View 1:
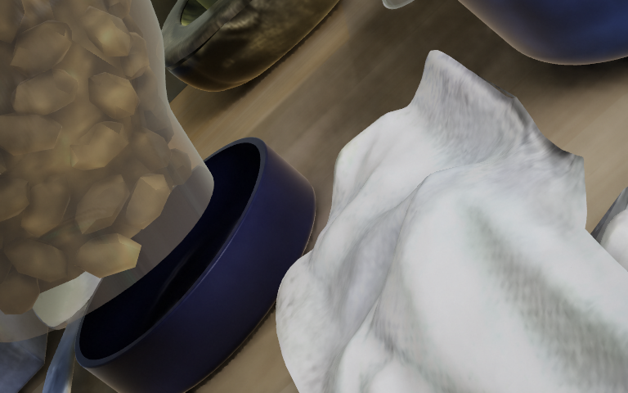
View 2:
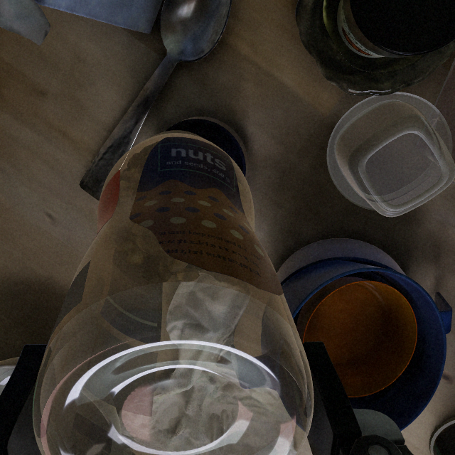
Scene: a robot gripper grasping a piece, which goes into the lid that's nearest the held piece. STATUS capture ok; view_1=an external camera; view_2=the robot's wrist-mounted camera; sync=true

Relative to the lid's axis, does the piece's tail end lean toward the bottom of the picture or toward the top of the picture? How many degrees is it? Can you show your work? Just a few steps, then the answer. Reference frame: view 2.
Leading end at (177, 175)
50 mm back along its center line: (177, 205)
If it were straight, that would be at (154, 195)
The difference has a component of 10.5 px toward the bottom of the picture
At about 1.72 px/mm, that's 10.5 / 1.72 = 6.1 mm
Its tail end leans asin(6.1 / 50) = 7° that way, so its leading end points toward the top of the picture
Answer: 7° down

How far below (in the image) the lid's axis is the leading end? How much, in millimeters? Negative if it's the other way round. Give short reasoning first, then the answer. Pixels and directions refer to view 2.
Leading end at (177, 175), lid at (198, 168)
Gap along the axis ≈ 13.7 mm
Pushed straight in, it lands at (182, 171)
Its miss has a component of 3.7 px toward the bottom of the picture
Scale that way ≈ 1.44 px/mm
Offset = 3.7 / 1.44 = 2.6 mm
Answer: 2.6

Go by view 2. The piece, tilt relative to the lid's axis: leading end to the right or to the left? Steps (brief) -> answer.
Leading end at (177, 175)
50 mm back along its center line: (177, 205)
If it were straight, that would be at (154, 195)
The difference has a component of 21.6 px to the right
At about 1.73 px/mm, that's 21.6 / 1.73 = 12.5 mm
Its tail end leans asin(12.5 / 50) = 14° that way, so its leading end points to the left
Answer: left

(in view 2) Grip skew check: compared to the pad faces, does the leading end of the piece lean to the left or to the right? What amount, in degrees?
0°

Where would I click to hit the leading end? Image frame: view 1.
(97, 250)

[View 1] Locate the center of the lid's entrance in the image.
(168, 247)

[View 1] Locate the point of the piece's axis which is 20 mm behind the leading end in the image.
(45, 179)

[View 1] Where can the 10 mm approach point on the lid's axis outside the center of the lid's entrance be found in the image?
(135, 221)

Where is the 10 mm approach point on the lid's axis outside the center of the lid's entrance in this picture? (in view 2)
(194, 171)

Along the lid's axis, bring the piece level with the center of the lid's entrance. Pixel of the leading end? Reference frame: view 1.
(144, 286)
